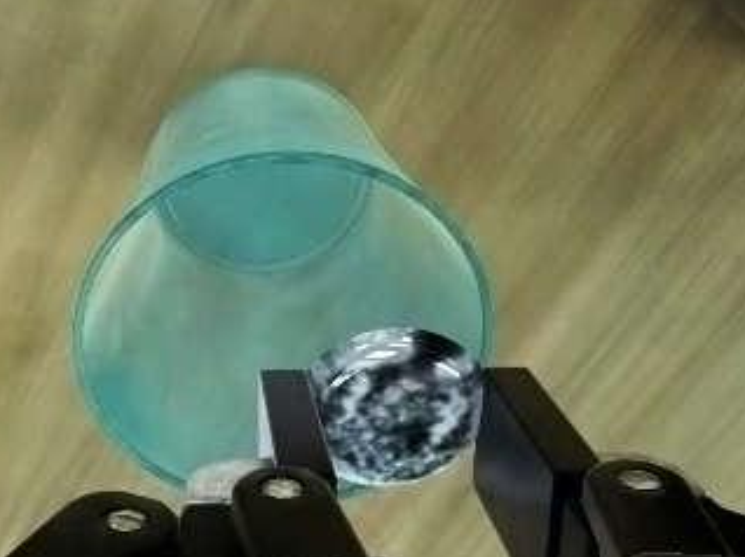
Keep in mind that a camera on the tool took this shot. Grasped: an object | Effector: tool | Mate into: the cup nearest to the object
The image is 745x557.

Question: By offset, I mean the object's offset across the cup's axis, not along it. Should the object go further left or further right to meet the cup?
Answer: left

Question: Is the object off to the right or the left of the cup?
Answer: It's off to the right.

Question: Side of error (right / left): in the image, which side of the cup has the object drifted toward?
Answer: Right

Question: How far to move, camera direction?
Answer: 4.6 mm away from the camera.

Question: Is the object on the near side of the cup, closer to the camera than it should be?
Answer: Yes

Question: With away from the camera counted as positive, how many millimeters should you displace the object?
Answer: 4.6 mm
